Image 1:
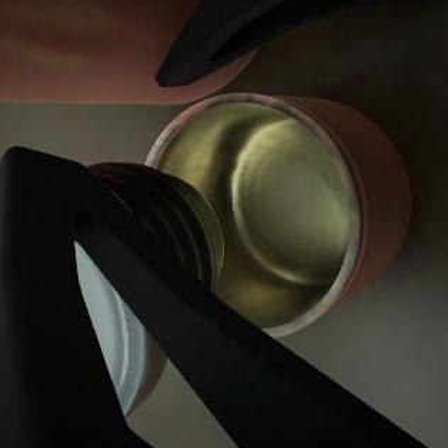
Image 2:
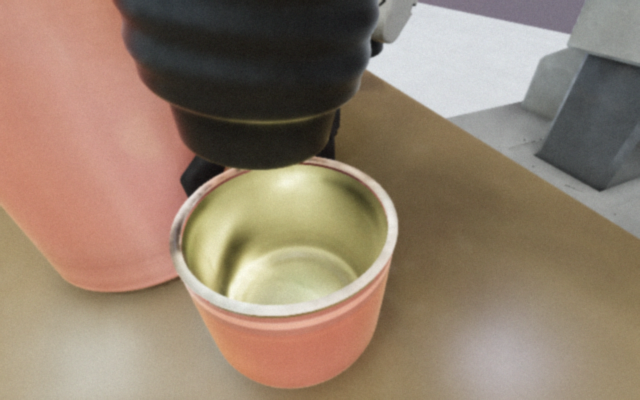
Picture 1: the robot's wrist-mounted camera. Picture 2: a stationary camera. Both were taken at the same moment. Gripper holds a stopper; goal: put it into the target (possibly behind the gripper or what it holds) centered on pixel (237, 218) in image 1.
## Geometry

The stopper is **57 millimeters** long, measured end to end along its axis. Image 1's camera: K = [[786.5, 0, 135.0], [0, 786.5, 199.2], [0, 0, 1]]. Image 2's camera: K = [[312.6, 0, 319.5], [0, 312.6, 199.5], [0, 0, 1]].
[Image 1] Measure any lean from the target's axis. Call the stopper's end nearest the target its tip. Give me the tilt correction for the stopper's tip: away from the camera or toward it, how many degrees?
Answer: Toward the camera, 4°

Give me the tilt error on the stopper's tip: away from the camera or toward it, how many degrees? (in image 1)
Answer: Away from the camera, 4°

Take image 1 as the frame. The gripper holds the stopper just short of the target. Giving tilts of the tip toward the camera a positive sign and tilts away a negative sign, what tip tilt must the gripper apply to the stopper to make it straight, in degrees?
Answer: +4°

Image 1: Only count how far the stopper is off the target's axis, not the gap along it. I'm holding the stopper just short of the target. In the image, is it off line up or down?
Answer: down

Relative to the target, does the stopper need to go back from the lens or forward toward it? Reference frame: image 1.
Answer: Forward toward the lens, 5.1 mm.

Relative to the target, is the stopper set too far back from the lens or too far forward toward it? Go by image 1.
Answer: Too far back from the lens, 5.1 mm.

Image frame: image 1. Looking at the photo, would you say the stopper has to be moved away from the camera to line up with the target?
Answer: No

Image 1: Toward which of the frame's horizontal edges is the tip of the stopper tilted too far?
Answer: Toward the top edge
